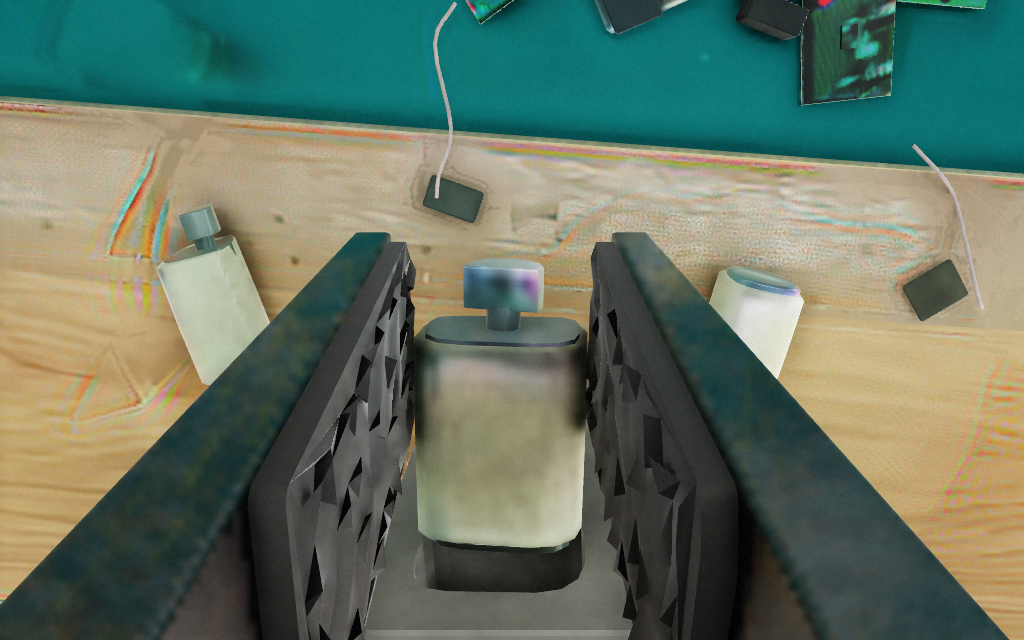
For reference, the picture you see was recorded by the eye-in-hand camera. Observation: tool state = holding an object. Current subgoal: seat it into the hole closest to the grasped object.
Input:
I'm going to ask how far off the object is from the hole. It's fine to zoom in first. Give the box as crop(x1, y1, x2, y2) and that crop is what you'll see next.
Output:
crop(210, 70, 780, 640)
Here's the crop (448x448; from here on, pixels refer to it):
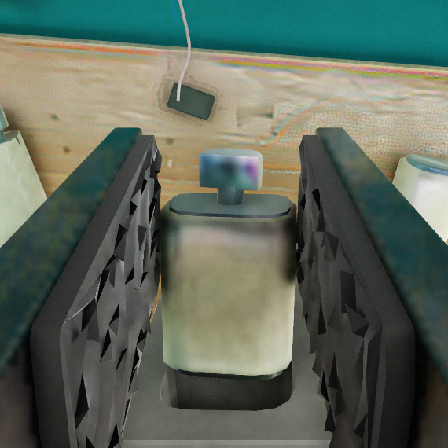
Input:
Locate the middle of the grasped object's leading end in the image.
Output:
(228, 361)
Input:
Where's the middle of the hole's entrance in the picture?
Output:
(228, 381)
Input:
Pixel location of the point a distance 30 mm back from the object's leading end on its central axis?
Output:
(229, 177)
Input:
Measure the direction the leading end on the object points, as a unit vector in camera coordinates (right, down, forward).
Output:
[-0.01, 0.97, 0.26]
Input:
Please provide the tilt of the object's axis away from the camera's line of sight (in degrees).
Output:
60°
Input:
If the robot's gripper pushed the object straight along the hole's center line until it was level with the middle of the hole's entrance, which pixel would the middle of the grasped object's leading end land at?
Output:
(229, 380)
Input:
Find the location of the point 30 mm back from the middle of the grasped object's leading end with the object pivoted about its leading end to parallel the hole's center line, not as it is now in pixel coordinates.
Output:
(217, 182)
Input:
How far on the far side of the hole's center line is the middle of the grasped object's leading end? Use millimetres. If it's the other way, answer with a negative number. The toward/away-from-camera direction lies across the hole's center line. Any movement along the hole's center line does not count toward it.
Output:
0
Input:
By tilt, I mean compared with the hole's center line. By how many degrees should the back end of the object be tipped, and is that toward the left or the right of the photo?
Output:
4°, toward the left.
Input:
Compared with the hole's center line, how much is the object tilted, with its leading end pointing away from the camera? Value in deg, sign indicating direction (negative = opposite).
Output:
-4
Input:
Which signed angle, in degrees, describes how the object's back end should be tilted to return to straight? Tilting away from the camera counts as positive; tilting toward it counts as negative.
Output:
-4°
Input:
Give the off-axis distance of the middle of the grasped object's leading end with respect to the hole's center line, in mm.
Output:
0 mm
